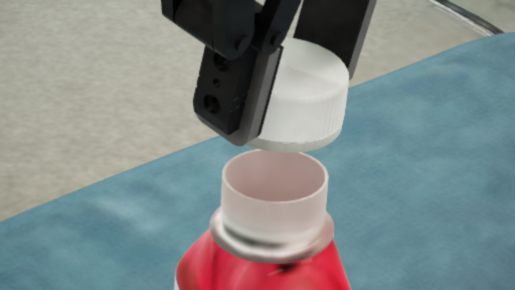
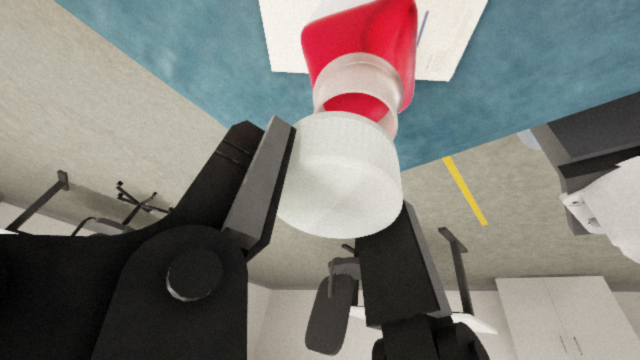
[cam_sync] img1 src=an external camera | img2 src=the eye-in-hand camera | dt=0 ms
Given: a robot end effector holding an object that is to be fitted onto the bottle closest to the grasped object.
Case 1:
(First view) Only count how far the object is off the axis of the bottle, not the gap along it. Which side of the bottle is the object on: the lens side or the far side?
the far side
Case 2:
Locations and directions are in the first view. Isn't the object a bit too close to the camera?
No
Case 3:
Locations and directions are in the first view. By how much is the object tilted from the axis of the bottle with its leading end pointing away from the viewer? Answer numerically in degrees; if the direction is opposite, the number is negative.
+2
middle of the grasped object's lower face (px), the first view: [278, 118]
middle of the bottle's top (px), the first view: [275, 174]
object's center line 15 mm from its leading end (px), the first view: [283, 78]
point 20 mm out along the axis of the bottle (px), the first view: [277, 121]
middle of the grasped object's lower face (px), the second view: [336, 162]
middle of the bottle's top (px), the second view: [352, 130]
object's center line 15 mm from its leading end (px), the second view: [332, 197]
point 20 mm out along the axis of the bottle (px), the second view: [348, 167]
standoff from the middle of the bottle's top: 18.6 mm
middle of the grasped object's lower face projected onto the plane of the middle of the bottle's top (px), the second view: [341, 128]
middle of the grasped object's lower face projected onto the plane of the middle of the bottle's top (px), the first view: [276, 167]
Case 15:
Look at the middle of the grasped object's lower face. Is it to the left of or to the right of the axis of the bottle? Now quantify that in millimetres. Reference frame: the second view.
left, 4.4 mm
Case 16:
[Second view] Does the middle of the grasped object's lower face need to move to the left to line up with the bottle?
no
